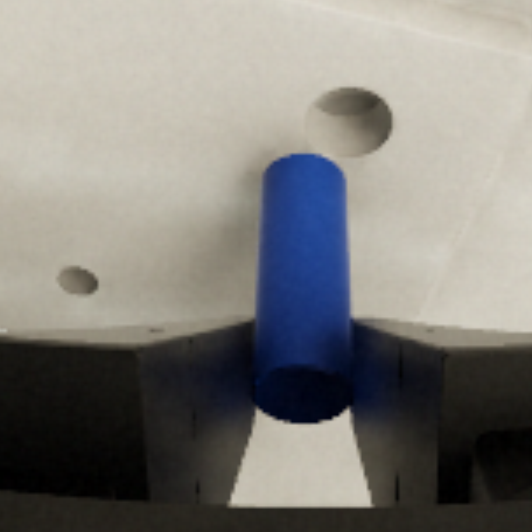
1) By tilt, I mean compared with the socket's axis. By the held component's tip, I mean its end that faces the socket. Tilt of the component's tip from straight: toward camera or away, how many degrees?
Toward, 3°

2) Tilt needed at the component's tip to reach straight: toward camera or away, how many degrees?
Away, 3°

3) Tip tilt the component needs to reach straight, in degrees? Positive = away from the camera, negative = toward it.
+3°

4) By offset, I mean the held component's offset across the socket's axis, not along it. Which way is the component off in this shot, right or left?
It's off to the left.

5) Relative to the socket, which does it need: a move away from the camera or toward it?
toward
